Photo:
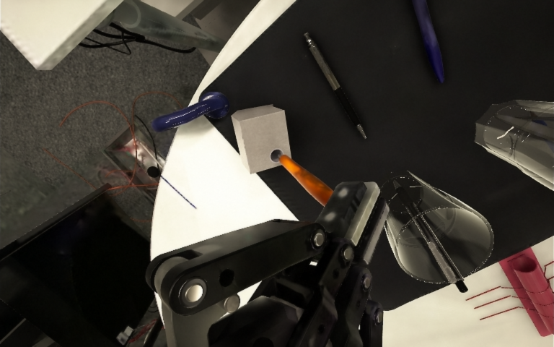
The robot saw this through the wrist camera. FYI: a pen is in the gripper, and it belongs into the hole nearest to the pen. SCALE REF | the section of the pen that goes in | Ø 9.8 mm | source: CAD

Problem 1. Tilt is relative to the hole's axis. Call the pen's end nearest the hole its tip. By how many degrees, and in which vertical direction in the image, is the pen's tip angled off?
2° down

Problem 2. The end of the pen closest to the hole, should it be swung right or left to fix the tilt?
It should be swung left.
